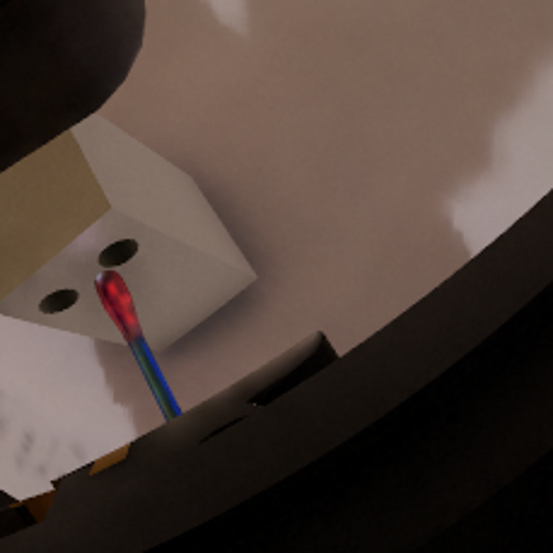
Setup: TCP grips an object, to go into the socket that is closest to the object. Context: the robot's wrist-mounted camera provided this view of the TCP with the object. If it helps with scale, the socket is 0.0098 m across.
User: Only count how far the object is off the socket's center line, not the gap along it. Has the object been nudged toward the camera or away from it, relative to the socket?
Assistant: Toward it
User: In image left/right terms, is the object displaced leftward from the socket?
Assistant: Yes
